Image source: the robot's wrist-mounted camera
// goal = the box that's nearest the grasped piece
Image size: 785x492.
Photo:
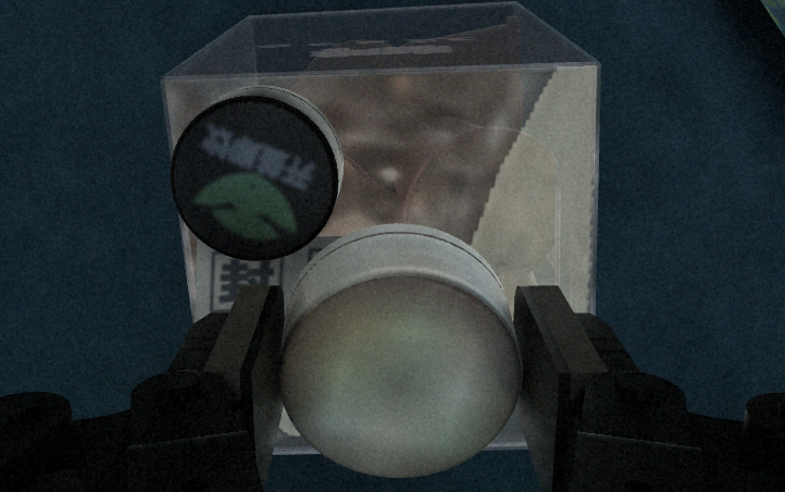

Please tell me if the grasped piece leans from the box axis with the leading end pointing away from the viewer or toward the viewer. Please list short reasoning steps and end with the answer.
If it were straight, the grasped piece would be seen about 26° from end-on
It's seen about 31° from end-on
Its back end leans 31 - 26 = 5° away from the viewer, so its leading end points toward the viewer
=> Toward
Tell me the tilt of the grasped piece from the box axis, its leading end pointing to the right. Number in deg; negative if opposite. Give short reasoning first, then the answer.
Leading end at [397, 325]
10 mm back along its center line: [398, 354]
If it were straight, that would be at [398, 350]
The difference has a component of 0.8 px to the right
At about 5.81 px/mm, that's 0.8 / 5.81 = 0.1 mm
Its back end leans asin(0.1 / 10) = 1° that way, so its leading end points to the left
=> -1
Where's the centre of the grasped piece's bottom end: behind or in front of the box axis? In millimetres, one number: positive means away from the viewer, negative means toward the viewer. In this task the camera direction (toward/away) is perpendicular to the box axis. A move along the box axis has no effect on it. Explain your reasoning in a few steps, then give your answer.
Leading end at [397, 325], box at [391, 276]
Gap along the axis ≈ 14.7 mm
Pushed straight on, it lands at [396, 292]
Its miss has a component of 16.2 px away from the viewer
Scale that way ≈ 4.68 px/mm
Offset = 16.2 / 4.68 = 3.5 mm
=> 3.5
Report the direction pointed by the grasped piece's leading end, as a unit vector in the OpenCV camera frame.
[-0.01, -0.42, 0.91]
